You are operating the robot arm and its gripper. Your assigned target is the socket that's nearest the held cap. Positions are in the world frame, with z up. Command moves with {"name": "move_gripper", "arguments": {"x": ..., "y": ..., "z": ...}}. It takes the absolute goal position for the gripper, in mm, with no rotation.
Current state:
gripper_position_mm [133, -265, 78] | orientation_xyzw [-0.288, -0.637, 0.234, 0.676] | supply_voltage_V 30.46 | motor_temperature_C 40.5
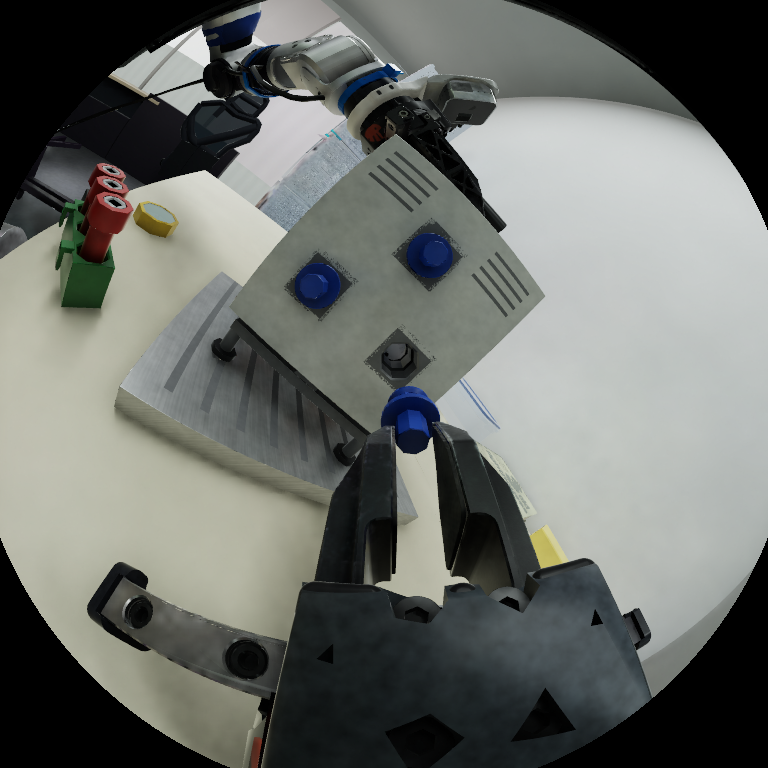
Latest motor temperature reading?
40.5 C
